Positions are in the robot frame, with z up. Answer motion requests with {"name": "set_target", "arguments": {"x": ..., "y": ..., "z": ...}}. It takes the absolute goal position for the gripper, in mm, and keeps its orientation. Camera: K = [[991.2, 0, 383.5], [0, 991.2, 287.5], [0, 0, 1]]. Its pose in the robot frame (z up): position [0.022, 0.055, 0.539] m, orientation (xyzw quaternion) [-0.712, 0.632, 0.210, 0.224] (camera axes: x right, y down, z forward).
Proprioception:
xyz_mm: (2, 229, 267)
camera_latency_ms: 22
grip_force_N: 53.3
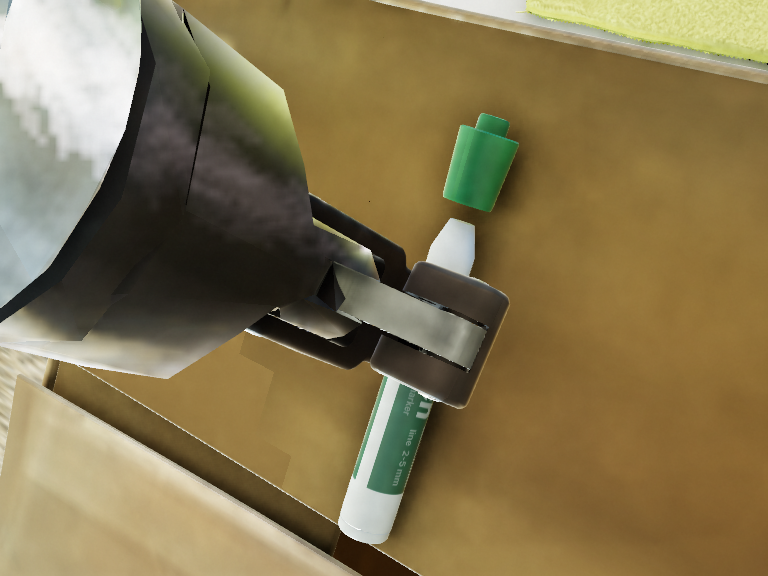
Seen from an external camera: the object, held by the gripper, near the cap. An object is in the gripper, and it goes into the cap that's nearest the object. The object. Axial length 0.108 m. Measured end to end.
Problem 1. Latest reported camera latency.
22 ms

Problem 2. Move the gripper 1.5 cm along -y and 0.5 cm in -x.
{"name": "set_target", "arguments": {"x": -3, "y": 214, "z": 267}}
